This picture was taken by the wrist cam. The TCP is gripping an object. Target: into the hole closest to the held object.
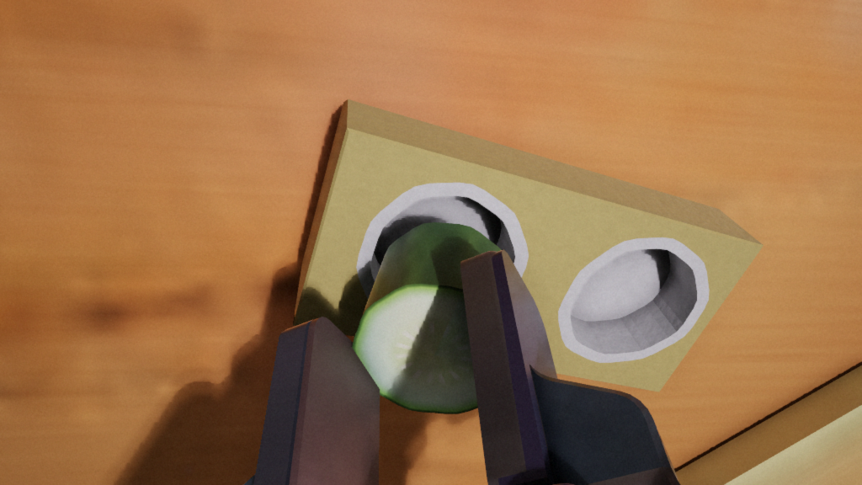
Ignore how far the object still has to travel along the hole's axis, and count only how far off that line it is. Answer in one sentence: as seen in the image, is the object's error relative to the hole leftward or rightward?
Its error is leftward.
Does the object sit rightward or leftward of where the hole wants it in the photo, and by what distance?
Leftward, 1 mm
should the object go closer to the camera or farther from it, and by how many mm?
closer to the camera, 2 mm
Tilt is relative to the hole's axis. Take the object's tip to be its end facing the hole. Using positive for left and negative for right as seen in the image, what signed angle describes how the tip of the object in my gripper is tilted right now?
-13°
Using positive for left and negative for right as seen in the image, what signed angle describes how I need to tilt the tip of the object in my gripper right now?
13°
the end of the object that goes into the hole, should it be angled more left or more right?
left
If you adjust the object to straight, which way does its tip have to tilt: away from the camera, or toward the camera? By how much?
Toward the camera, 4 degrees
